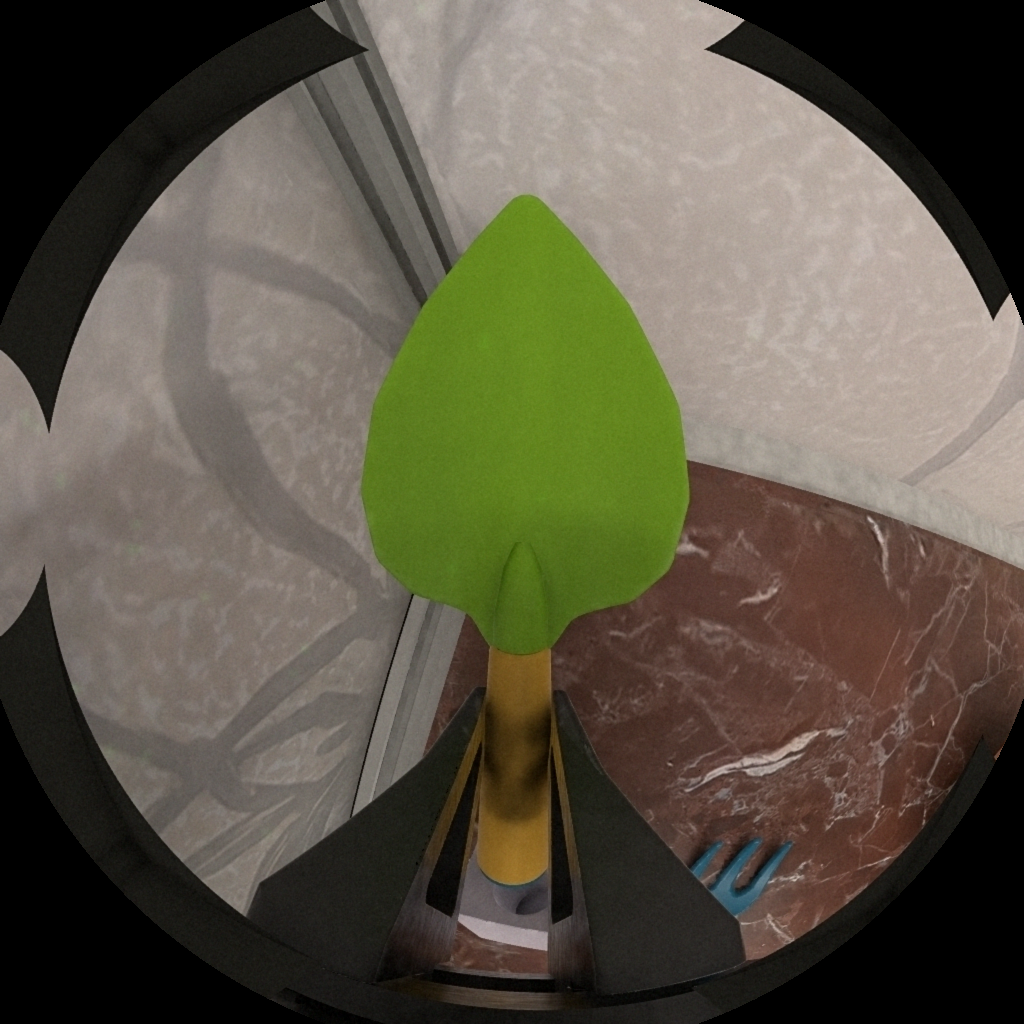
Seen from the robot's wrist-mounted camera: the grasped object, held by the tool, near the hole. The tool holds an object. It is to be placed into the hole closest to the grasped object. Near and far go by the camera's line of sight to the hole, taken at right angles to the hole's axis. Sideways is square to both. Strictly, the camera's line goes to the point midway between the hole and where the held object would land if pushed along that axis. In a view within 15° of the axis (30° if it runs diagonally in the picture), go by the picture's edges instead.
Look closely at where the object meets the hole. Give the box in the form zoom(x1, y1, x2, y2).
zoom(280, 620, 610, 950)
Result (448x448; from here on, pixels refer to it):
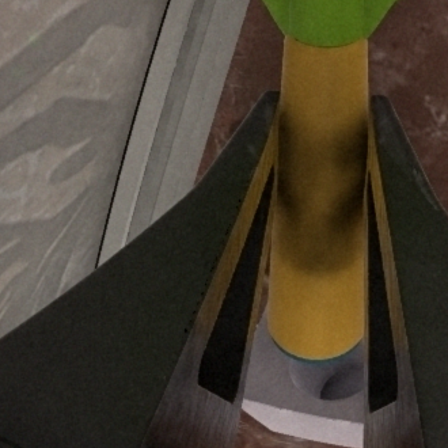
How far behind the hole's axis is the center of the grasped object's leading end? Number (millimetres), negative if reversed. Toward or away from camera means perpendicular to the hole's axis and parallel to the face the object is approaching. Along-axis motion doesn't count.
3.1
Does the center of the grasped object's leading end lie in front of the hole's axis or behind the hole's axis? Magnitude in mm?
3.1 mm behind
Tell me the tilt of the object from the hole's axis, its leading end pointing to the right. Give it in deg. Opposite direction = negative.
-15
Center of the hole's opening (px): [334, 362]
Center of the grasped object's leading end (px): [316, 328]
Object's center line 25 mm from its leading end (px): [318, 286]
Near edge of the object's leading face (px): [338, 361]
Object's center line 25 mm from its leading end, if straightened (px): [292, 291]
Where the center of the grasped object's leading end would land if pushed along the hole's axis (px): [333, 354]
